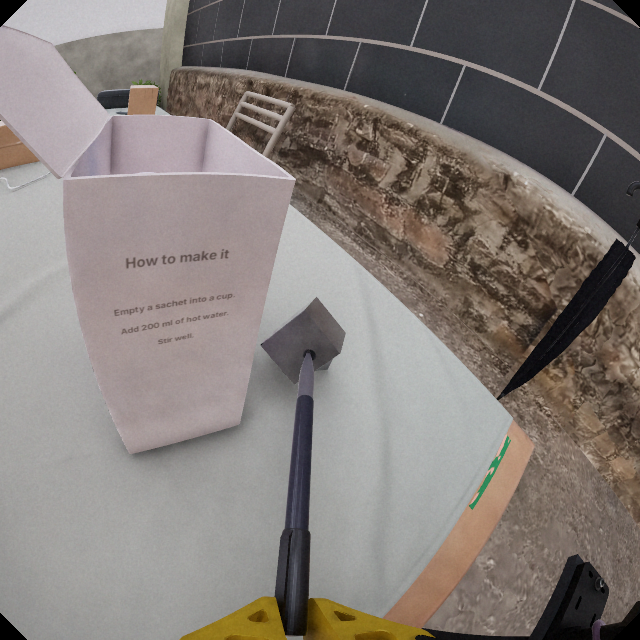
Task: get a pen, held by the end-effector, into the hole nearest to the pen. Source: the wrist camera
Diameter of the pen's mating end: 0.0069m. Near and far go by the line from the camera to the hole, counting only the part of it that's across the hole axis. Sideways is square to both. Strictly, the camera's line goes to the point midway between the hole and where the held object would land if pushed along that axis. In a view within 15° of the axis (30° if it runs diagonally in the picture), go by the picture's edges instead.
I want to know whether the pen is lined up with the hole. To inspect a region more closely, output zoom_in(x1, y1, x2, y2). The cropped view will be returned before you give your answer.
zoom_in(250, 300, 350, 400)
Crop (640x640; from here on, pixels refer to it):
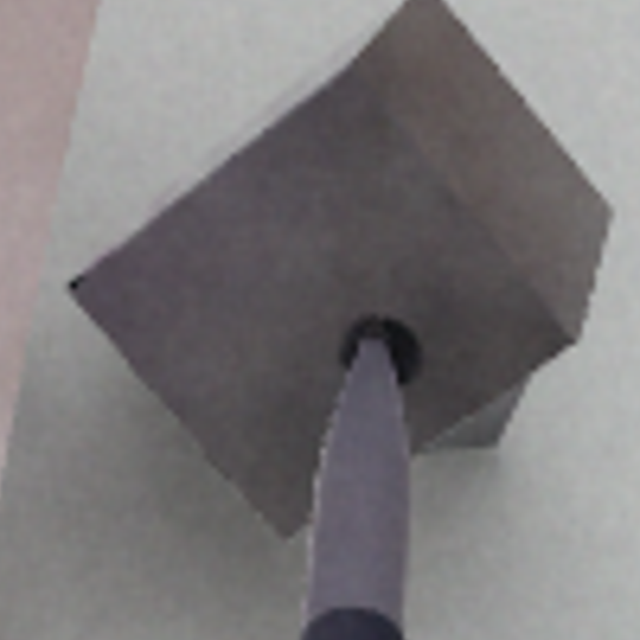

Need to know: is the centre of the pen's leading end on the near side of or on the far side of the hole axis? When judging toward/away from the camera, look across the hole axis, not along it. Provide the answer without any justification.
Near side

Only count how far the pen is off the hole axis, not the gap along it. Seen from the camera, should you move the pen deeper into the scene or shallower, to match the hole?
Deeper

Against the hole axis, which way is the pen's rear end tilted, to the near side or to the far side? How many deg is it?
Far side, 11.5°

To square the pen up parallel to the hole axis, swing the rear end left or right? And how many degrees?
Left, 14.5°
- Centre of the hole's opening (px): (379, 355)
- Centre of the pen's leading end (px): (376, 319)
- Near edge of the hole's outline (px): (397, 323)
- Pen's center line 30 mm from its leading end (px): (358, 542)
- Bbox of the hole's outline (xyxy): [340, 318, 419, 392]
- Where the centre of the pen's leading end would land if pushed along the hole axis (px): (382, 308)
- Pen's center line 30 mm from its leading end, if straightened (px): (302, 453)
